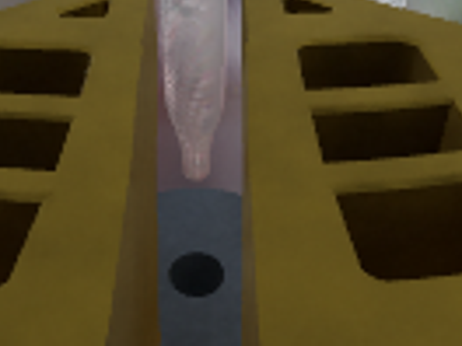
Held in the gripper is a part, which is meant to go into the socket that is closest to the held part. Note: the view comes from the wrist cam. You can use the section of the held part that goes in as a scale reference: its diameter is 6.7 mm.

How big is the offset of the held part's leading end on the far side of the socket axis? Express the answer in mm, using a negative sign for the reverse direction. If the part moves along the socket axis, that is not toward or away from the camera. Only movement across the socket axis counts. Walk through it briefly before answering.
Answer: Leading end at [196, 169], socket at [196, 274]
Gap along the axis ≈ 33.8 mm
Pushed straight in, it lands at [198, 285]
Its miss has a component of 11.6 px toward the camera
Scale that way ≈ 5.33 px/mm
Offset = 11.6 / 5.33 = 2.2 mm
Answer: -2.2
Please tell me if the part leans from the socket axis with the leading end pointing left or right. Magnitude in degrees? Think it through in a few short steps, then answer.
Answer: Leading end at [196, 169]
20 mm back along its center line: [194, 66]
If it were straight, that would be at [194, 67]
The difference has a component of 0.2 px left
At about 9.25 px/mm, that's 0.2 / 9.25 = 0.0 mm
Its tail end leans asin(0.0 / 20) = 0° that way
Answer: 0 degrees
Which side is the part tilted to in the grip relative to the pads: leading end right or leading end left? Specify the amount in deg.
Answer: 0 degrees
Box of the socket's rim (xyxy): [168, 252, 224, 297]
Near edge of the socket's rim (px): [196, 297]
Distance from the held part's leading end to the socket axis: 2.2 mm
